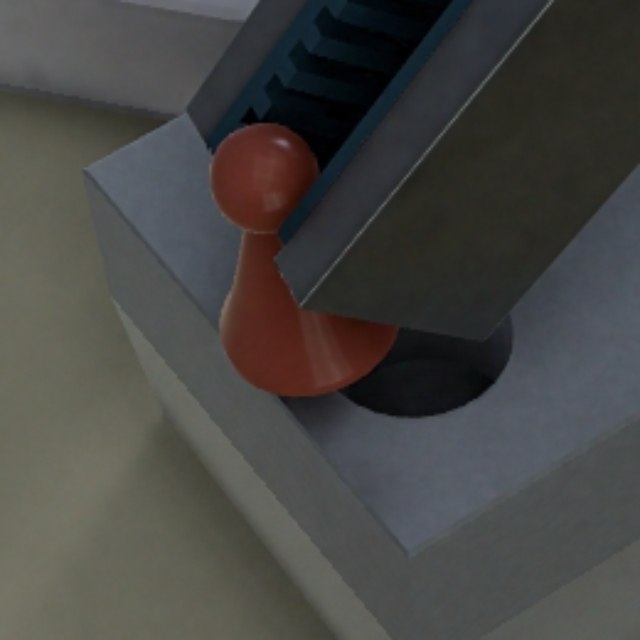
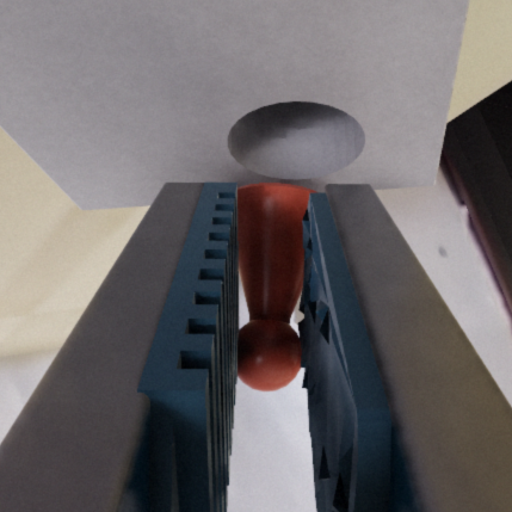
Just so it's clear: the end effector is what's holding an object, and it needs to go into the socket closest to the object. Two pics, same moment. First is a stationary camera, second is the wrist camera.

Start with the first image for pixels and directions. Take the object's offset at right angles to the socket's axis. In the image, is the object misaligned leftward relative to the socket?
Yes
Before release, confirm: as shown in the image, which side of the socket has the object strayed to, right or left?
Left
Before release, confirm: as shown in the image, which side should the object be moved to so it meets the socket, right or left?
Right
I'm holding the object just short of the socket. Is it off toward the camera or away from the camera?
It's off toward the camera.
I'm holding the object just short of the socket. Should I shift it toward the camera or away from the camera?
I should shift it away from the camera.
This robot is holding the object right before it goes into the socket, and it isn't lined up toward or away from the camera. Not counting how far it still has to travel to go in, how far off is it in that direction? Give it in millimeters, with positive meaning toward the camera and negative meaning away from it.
+1.0 mm
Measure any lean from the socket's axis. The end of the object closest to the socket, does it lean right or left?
It leans right.
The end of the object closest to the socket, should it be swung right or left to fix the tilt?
It should be swung left.
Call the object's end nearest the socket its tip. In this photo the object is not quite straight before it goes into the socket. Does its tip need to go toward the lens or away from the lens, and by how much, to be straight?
Away from the lens, 2°
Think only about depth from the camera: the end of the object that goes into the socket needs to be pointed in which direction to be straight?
Away from the camera
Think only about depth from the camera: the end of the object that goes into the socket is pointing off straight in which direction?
Toward the camera
